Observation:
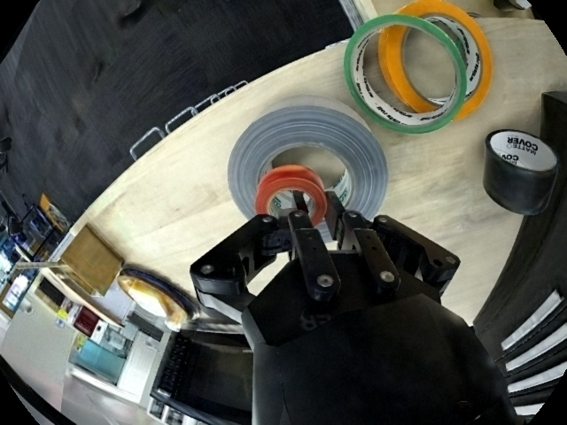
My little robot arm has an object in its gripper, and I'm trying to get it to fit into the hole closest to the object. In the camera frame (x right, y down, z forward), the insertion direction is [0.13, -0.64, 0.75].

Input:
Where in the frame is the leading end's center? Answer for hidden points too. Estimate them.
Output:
(290, 194)
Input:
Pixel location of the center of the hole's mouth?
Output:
(306, 188)
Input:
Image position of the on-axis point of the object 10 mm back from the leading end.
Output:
(291, 201)
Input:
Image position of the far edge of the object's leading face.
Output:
(287, 219)
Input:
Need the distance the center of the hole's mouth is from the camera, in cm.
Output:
18.7 cm
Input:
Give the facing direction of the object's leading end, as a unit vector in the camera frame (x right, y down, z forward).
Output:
[-0.02, -0.63, 0.78]
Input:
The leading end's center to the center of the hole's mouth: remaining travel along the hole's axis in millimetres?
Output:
10.6 mm
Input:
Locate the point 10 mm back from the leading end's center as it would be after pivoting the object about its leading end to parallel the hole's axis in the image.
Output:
(289, 201)
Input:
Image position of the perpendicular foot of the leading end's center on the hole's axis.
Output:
(305, 195)
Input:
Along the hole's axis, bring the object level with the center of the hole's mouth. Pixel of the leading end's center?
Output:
(292, 187)
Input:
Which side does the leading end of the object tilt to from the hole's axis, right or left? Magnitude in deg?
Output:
9 deg left
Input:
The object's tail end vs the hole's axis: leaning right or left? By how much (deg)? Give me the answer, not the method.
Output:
9 deg right
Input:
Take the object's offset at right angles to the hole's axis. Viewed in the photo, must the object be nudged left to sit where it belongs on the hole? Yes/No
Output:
No
